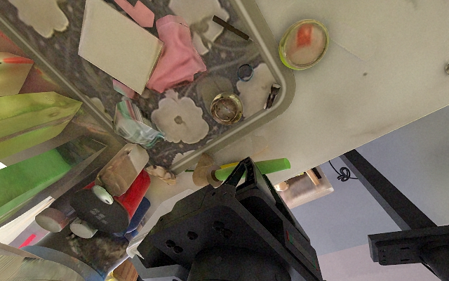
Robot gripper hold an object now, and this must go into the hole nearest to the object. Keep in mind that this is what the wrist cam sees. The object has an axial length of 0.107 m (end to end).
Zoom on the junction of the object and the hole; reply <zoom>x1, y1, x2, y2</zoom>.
<zoom>170, 120, 270, 220</zoom>
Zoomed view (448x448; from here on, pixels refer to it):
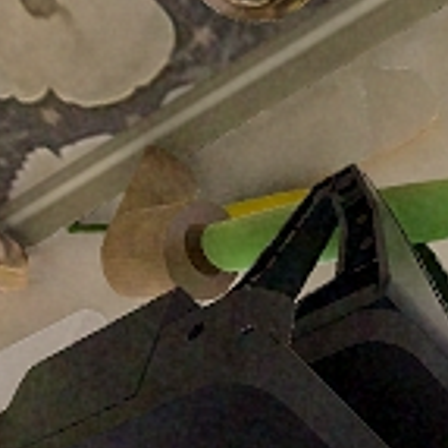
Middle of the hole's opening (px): [204, 249]
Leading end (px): [215, 249]
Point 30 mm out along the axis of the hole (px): [268, 244]
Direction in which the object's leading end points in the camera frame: [-0.59, 0.26, 0.76]
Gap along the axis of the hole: 5.0 mm
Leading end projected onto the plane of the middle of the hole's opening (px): [205, 249]

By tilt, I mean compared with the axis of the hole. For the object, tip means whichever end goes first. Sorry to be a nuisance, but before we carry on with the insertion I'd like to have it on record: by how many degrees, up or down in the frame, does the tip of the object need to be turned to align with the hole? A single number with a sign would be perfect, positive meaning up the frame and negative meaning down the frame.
+3°

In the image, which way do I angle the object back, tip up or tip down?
Tip up

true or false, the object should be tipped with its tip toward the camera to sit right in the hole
true
